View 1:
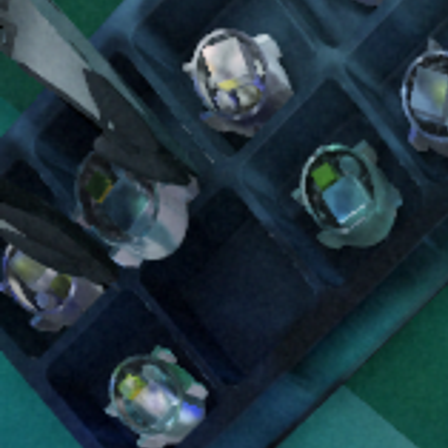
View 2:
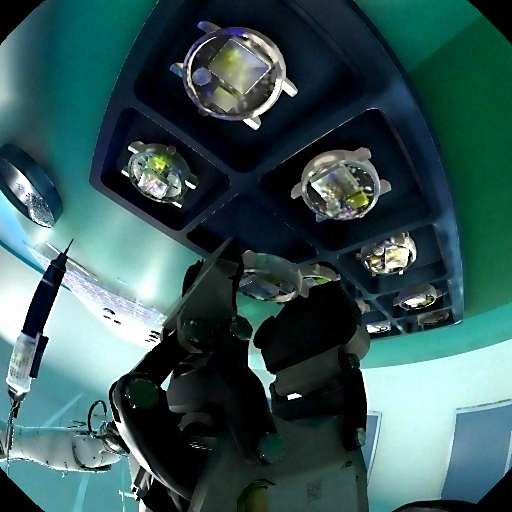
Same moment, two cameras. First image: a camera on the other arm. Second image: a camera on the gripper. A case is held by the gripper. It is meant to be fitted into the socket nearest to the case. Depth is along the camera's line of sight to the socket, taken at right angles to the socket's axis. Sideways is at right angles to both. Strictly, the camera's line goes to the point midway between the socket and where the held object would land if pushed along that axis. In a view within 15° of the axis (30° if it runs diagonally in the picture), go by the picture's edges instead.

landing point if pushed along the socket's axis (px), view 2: [273, 240]
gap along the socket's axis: 20.5 mm
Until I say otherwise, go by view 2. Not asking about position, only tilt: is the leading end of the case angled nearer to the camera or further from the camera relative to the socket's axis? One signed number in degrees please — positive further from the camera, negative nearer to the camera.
0
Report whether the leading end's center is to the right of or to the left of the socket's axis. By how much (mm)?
13.1 mm right
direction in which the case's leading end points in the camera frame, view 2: [0.20, -0.82, 0.53]
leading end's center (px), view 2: [267, 271]
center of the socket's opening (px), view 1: [228, 287]
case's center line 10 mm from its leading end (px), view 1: [115, 194]
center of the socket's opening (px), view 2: [249, 245]
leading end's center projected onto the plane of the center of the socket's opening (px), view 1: [210, 250]
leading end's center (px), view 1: [149, 214]
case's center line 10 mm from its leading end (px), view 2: [263, 288]
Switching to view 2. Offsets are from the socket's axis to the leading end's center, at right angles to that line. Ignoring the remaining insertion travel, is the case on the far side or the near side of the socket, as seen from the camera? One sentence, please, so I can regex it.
It is on the near side.
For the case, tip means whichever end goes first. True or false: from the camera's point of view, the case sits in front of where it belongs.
True
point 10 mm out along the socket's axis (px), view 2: [245, 259]
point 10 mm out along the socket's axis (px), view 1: [201, 272]
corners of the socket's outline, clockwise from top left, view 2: [184, 236], [244, 189], [321, 255], [252, 278]
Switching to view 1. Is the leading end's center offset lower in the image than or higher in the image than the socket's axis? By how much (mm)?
10.3 mm higher
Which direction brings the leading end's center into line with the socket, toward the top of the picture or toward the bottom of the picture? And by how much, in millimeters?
10.3 mm down
